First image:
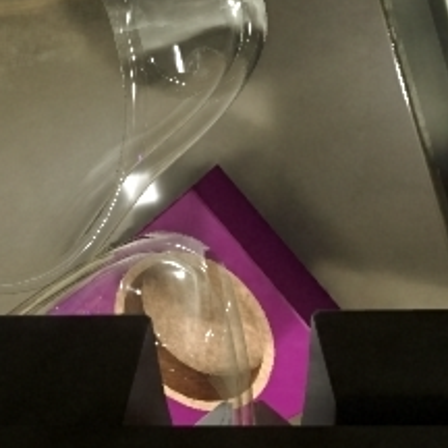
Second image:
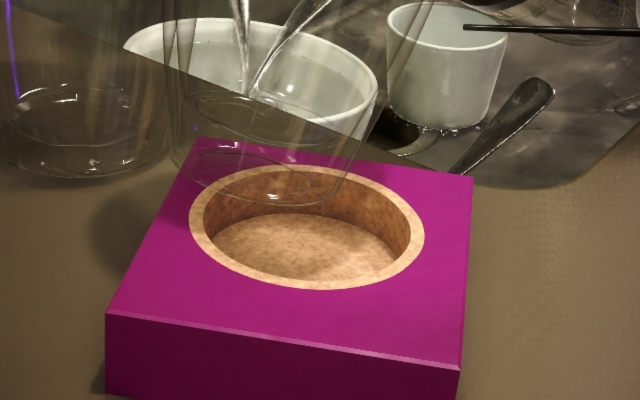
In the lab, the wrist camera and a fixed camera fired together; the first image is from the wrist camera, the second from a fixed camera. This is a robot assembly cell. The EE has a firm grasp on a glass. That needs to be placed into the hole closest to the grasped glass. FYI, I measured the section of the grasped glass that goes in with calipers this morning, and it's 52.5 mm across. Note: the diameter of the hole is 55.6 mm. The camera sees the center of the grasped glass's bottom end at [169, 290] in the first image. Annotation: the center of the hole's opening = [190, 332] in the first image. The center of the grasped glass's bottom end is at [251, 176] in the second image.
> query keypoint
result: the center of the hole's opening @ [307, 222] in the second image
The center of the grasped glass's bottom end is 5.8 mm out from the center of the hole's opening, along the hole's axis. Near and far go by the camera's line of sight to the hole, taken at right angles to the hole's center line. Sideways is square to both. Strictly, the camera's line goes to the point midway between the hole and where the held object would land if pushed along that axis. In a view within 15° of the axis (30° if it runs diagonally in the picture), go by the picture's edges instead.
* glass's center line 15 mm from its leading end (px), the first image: [158, 313]
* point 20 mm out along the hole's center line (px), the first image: [165, 367]
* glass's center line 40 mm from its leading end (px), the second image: [285, 35]
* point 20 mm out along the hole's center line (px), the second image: [313, 156]
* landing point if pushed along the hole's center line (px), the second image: [250, 194]
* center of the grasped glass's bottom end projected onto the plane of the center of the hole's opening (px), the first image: [176, 281]
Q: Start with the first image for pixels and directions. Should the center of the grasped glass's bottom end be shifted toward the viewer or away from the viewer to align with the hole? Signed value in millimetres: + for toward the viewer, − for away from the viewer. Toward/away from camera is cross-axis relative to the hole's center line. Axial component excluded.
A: -13.2
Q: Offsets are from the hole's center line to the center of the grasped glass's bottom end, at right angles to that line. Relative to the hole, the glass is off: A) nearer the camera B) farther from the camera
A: A
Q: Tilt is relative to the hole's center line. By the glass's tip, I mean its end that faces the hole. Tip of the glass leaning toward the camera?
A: No
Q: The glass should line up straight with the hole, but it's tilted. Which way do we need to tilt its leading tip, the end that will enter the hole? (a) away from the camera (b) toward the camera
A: b
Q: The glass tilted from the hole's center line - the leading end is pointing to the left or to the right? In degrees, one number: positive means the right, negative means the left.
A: -9
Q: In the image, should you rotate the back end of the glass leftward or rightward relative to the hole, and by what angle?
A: Leftward, 9°
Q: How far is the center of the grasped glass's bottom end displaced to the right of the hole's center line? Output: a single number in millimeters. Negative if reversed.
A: -14.8
